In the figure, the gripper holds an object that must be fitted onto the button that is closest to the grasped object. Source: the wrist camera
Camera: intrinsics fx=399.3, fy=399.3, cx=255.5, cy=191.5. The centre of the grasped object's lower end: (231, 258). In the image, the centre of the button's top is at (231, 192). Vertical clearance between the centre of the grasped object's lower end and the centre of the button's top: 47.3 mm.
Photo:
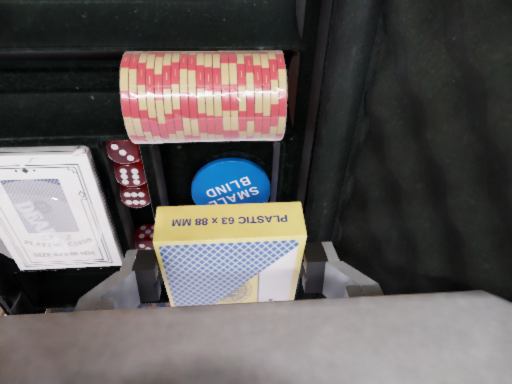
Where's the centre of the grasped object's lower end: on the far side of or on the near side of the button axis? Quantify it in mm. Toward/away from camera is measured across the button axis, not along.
4.1 mm to the far side
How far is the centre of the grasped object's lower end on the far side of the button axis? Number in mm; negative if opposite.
+4.1
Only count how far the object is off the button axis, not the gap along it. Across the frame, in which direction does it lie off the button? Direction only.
left
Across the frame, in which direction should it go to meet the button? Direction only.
right
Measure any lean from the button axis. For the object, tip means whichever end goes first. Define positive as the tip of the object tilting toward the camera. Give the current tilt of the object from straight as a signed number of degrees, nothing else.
6
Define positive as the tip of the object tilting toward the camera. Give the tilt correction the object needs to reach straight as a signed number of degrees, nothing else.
-6
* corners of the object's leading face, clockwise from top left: (156, 205), (301, 200), (285, 295), (180, 300)
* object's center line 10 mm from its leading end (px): (232, 274)
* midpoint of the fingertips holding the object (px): (231, 255)
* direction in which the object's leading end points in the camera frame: [-0.07, -0.74, 0.67]
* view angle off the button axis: 42°
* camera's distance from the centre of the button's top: 24.6 cm
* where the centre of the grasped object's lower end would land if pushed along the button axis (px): (229, 197)
